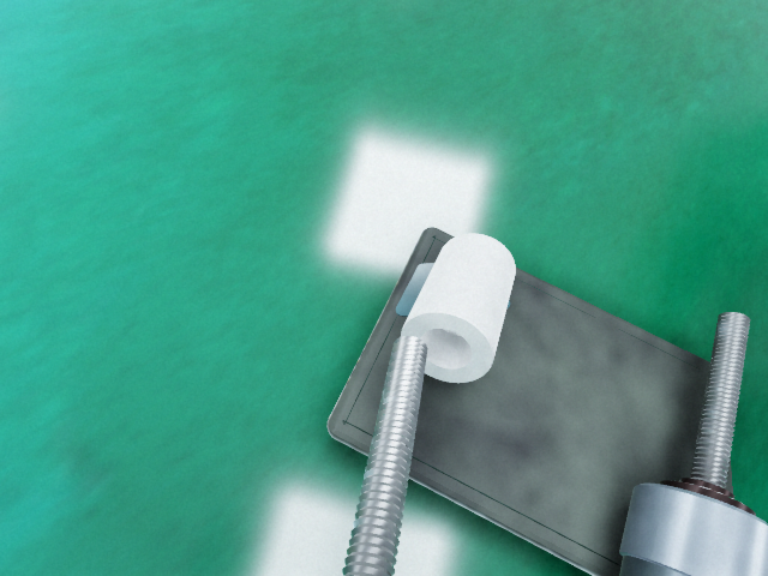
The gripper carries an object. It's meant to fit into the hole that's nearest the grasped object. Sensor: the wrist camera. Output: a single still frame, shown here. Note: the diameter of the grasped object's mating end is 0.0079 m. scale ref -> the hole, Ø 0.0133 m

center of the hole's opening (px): [445, 349]
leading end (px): [410, 348]
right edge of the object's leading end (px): [427, 353]
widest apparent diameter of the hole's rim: 54 px
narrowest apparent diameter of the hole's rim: 37 px
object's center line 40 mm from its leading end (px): [377, 525]
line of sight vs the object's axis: 47.4°
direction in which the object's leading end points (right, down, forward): [0.18, -0.63, 0.75]
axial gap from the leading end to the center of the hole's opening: 8.7 mm
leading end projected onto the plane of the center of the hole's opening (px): [421, 324]
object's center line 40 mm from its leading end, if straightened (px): [336, 510]
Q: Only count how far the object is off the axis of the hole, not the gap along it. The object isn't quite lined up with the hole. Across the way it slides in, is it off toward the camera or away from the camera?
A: toward
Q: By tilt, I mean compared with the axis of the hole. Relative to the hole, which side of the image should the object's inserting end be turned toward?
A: Right
